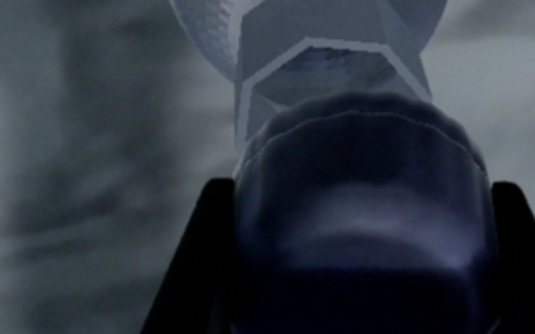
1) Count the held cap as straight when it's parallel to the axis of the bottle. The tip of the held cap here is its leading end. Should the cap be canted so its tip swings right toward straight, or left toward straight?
Left
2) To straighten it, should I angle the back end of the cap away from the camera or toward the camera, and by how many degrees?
Toward the camera, 5 degrees
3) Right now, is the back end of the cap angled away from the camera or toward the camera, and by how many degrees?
Away from the camera, 5 degrees
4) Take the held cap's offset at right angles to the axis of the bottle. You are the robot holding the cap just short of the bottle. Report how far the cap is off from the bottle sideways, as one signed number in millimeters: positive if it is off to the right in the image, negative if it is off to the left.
+2.6 mm
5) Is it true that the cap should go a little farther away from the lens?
No
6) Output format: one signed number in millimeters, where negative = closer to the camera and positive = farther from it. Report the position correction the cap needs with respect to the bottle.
-2.1
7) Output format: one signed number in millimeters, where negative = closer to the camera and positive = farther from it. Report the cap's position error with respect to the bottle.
2.1
